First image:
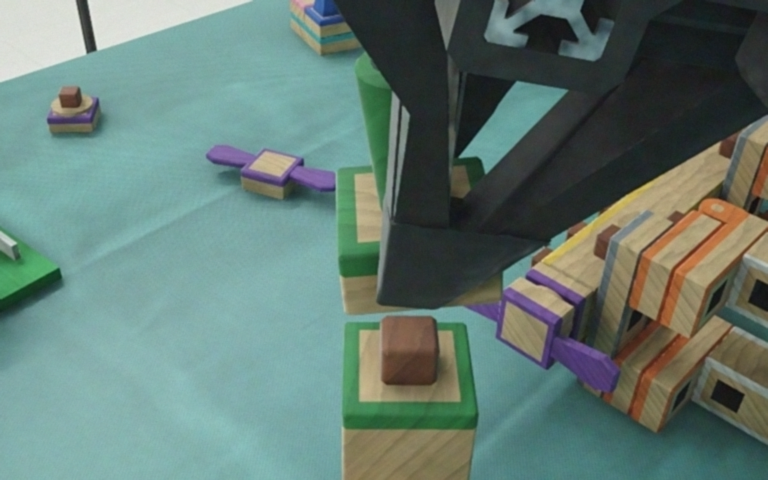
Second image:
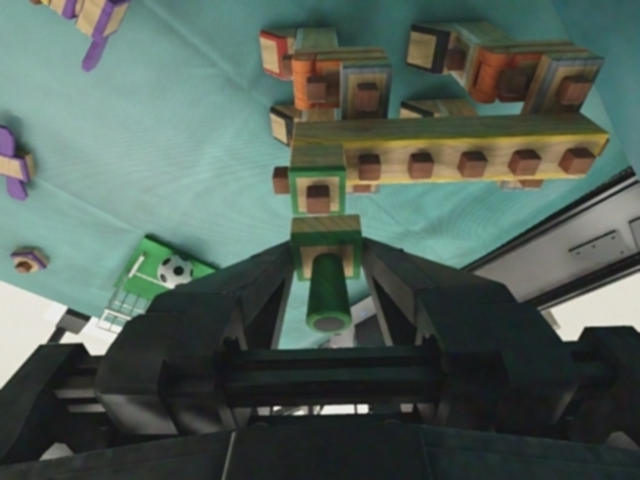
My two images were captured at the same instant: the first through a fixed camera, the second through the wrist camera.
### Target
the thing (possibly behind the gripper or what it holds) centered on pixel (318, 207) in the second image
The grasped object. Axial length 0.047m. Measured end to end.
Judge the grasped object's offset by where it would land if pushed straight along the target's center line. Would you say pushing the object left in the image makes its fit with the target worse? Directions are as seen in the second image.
No
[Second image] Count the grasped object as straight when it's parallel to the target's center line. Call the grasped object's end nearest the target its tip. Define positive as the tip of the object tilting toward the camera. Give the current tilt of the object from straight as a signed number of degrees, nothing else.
5
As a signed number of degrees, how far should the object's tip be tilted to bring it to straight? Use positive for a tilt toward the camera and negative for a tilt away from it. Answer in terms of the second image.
-5°
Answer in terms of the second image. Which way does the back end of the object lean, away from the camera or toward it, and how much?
Away from the camera, 5 degrees.
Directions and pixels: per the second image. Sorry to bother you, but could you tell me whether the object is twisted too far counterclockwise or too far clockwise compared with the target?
Counterclockwise
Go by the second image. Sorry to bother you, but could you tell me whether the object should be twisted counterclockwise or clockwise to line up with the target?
Clockwise
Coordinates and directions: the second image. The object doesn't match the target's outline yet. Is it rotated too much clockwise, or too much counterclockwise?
It's rotated too much counterclockwise.
